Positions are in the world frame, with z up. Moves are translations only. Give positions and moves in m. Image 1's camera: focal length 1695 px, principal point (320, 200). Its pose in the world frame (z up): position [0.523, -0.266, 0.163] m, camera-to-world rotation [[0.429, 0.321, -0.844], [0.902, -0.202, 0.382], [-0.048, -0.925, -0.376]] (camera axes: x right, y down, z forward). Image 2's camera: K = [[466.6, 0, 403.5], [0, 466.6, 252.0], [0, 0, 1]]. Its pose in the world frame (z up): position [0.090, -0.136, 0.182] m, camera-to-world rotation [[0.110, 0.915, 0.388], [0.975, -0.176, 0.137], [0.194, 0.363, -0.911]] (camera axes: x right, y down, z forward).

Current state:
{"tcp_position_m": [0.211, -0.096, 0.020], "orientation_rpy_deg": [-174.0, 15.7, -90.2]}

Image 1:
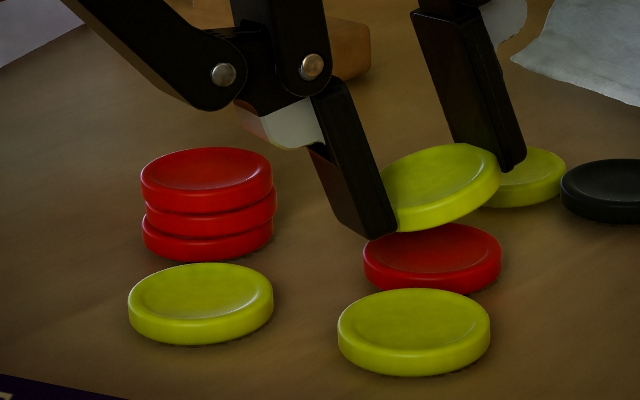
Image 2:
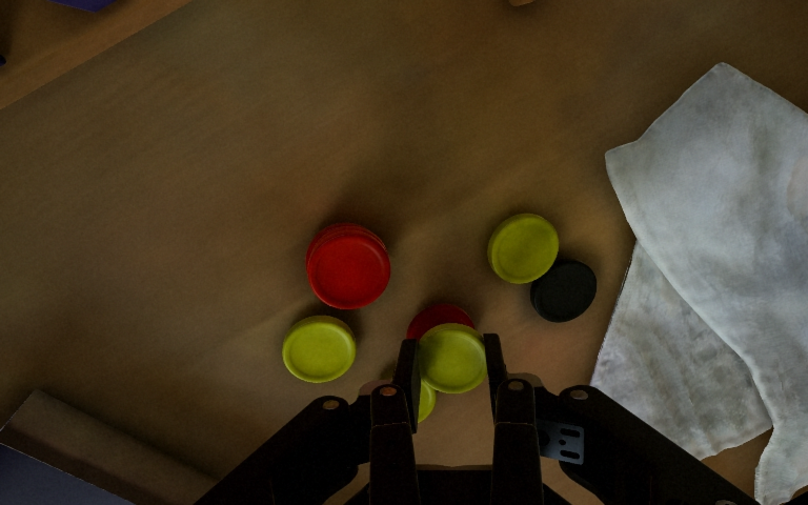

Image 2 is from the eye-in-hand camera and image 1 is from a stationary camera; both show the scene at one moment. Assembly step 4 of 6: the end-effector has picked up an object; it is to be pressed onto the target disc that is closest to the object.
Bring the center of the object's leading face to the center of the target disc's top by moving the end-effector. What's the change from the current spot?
[0.000, -0.001, -0.012]
